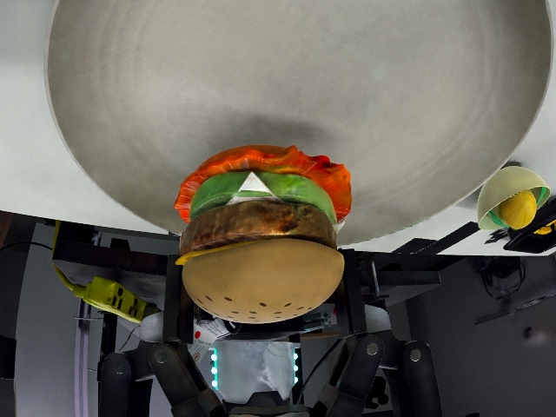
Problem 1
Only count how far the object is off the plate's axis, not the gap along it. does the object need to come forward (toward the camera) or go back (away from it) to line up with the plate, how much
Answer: forward, 15 mm

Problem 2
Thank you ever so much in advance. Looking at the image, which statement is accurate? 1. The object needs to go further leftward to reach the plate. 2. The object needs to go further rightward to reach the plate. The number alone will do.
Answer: 2
